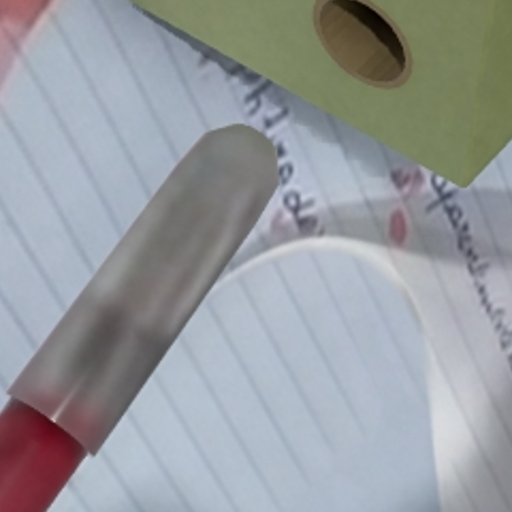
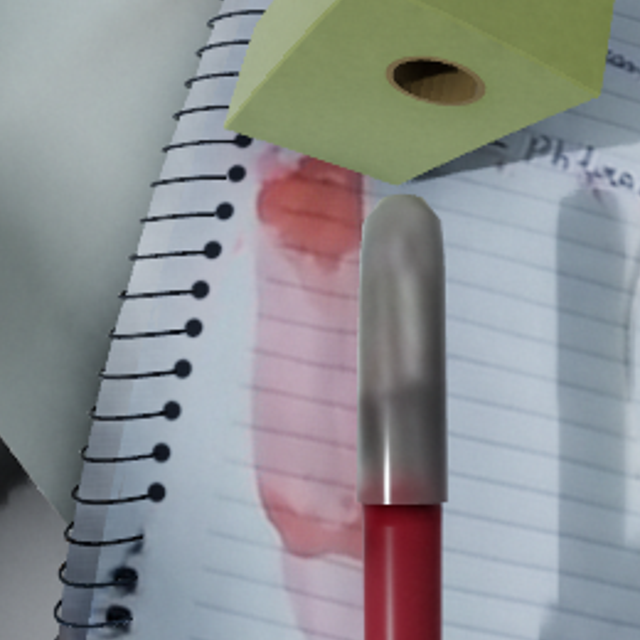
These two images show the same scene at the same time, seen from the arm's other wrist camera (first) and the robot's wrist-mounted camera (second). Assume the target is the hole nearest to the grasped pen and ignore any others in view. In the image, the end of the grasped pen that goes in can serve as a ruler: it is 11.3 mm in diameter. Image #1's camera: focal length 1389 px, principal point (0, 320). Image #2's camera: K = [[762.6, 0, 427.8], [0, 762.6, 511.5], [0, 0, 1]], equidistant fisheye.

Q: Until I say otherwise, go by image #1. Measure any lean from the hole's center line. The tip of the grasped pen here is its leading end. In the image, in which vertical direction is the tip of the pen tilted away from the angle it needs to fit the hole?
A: Up
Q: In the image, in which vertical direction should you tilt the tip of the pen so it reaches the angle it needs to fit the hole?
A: Down
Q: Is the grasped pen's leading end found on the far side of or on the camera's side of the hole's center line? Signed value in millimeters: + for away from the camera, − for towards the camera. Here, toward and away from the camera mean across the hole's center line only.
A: -0.6
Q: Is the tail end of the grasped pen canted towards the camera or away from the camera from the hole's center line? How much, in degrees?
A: 6.5 deg away
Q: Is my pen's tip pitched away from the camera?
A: No.
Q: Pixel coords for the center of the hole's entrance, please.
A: (361, 40)
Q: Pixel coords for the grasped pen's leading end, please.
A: (257, 136)
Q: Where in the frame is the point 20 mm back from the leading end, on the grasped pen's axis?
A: (157, 275)
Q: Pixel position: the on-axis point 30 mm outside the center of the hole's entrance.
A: (193, 206)
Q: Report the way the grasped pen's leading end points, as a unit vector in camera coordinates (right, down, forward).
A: [0.59, -0.80, 0.15]
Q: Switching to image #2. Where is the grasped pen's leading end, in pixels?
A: (402, 197)
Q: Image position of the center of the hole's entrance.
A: (435, 82)
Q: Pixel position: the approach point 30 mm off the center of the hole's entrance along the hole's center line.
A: (391, 278)
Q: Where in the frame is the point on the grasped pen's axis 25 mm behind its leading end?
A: (402, 381)
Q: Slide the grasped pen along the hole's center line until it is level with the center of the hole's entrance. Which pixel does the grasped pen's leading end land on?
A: (429, 80)
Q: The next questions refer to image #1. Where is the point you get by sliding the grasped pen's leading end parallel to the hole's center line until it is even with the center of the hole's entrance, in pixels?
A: (360, 35)
